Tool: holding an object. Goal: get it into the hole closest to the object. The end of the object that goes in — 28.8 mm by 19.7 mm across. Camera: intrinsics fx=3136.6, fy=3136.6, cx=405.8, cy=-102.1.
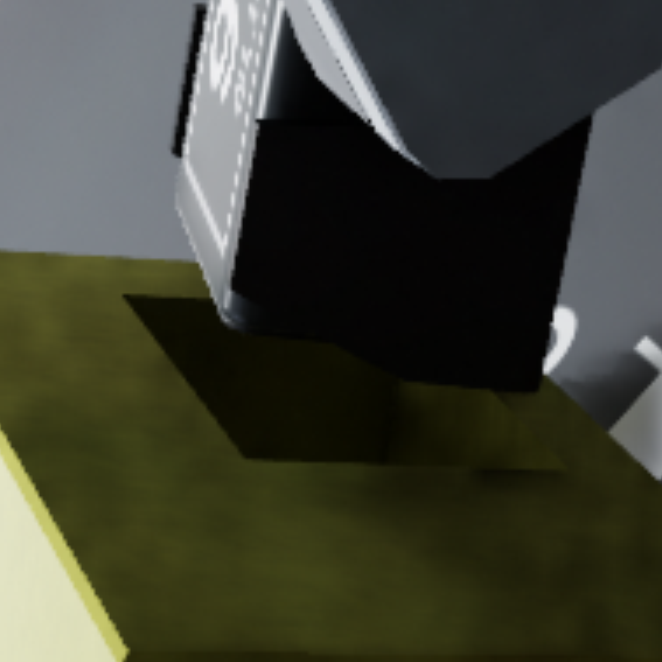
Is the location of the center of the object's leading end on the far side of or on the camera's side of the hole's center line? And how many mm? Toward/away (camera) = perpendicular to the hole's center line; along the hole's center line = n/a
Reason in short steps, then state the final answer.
Leading end at (343, 300), hole at (334, 378)
Gap along the axis ≈ 7.2 mm
Pushed straight in, it lands at (325, 409)
Its miss has a component of 32.4 px towards the camera
Scale that way ≈ 4.97 px/mm
Offset = 32.4 / 4.97 = 6.5 mm
=> Camera's side, 6.5 mm
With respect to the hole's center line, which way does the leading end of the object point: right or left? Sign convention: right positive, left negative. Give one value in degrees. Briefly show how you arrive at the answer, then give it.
Leading end at (343, 300)
10 mm back along its center line: (370, 149)
If it were straight, that would be at (368, 148)
The difference has a component of 2.3 px right
At about 15.96 px/mm, that's 2.3 / 15.96 = 0.1 mm
Its rear end leans asin(0.1 / 10) = 1° that way, so its leading end points left
=> -1
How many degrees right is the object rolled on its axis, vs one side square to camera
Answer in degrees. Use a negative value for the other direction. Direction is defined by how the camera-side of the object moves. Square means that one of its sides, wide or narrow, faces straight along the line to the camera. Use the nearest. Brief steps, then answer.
Across its leading end, its midline runs from (195, 284) to (487, 316)
Square to the camera, that would run from (194, 273) to (491, 328)
So it's rolled about 13° right
=> 13
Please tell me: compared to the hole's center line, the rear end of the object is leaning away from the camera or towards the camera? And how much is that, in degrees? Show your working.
Leading end at (343, 300)
10 mm back along its center line: (370, 149)
If it were straight, that would be at (368, 148)
The difference has a component of 0.5 px towards the camera
At about 3.89 px/mm, that's 0.5 / 3.89 = 0.1 mm
Its rear end leans asin(0.1 / 10) = 1° that way, so its leading end points away from the camera
=> Towards, 1°
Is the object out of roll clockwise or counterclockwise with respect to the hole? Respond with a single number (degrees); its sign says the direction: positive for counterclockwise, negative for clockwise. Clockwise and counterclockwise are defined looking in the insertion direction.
-8
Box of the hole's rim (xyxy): [121, 294, 571, 471]
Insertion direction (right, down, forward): [-0.16, 0.97, 0.16]
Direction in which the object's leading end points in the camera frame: [-0.18, 0.97, 0.18]
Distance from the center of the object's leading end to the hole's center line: 6.5 mm
